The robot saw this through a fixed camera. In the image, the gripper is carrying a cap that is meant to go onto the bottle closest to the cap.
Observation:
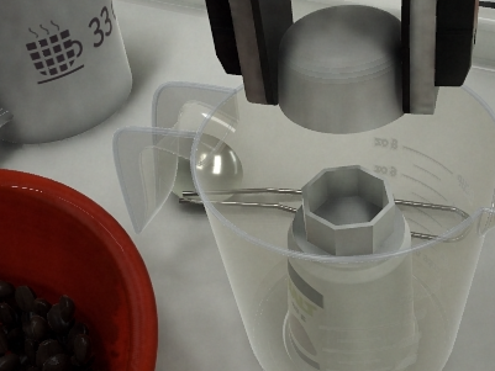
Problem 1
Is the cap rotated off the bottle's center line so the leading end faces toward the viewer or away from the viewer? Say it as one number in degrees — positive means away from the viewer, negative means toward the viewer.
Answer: -1.5

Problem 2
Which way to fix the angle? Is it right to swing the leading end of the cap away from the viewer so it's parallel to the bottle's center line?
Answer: yes

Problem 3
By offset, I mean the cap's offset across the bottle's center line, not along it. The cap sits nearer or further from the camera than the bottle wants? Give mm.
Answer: Nearer, 7 mm.

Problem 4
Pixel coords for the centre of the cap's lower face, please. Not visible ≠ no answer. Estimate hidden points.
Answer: [346, 91]

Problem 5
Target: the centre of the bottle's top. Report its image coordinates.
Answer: [347, 195]

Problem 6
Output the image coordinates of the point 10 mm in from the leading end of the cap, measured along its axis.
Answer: [344, 54]

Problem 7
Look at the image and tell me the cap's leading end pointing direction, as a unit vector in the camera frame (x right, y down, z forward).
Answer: [0.15, 0.75, 0.65]

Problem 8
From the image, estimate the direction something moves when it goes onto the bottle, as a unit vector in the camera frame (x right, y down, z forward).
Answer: [0.12, 0.73, 0.67]

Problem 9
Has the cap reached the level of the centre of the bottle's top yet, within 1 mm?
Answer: no

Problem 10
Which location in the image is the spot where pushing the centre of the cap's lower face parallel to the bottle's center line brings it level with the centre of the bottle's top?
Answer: [349, 215]
